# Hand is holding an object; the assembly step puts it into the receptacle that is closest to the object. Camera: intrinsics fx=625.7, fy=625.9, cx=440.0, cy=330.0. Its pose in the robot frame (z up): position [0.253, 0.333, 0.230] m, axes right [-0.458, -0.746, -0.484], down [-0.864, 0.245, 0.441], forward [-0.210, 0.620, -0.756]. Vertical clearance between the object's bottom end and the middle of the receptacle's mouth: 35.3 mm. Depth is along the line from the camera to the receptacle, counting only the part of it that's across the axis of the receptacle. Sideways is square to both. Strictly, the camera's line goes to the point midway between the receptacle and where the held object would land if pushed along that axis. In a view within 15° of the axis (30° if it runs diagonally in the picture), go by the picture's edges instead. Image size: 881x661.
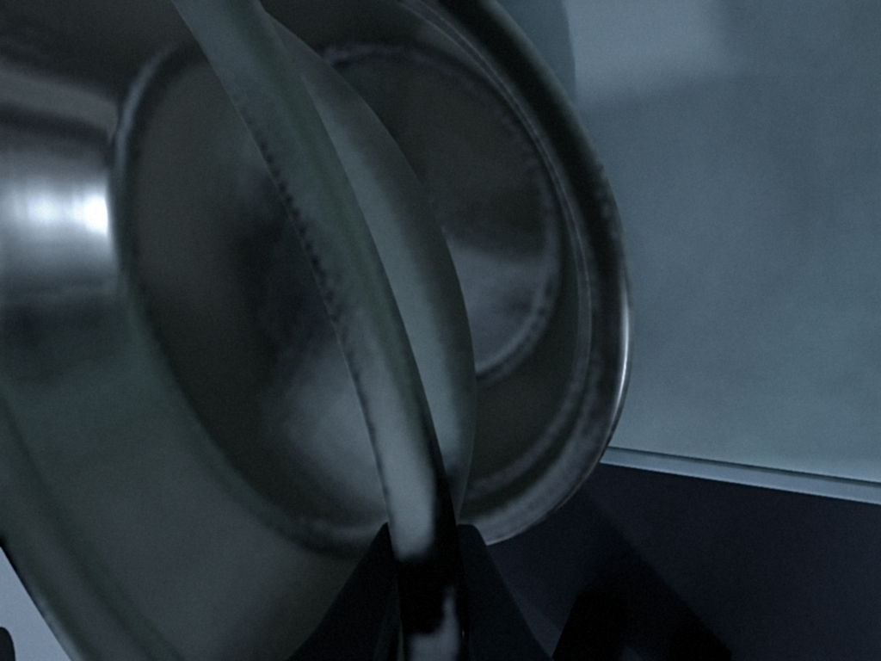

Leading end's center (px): [269, 318]
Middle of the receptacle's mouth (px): [295, 292]
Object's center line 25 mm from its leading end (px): [198, 343]
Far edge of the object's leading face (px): [175, 376]
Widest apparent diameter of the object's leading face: 514 px
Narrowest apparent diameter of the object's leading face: 297 px
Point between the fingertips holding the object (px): [429, 550]
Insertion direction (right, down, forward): [0.48, -0.44, 0.76]
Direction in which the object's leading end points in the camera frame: [0.61, -0.31, 0.73]
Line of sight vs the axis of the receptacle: 49 degrees
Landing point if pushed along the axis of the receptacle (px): [337, 276]
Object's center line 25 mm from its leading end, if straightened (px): [208, 355]

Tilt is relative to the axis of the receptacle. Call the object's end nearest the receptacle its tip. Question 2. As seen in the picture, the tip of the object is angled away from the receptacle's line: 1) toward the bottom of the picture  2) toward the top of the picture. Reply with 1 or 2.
1

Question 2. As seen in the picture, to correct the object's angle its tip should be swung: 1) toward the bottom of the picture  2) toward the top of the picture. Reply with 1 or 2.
2

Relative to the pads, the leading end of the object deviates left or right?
Right

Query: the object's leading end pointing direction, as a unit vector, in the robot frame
[-0.17, -0.08, -0.98]

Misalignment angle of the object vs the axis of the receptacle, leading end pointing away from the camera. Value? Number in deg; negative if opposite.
-4

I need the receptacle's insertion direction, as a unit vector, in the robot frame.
[0.00, 0.00, -1.00]

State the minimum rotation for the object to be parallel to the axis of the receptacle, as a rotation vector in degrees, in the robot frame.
[5, -10, 0]

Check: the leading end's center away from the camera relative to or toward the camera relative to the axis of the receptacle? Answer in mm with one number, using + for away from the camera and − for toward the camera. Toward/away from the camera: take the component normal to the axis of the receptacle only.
-23.5

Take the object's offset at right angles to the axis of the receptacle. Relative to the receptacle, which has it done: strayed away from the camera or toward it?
toward
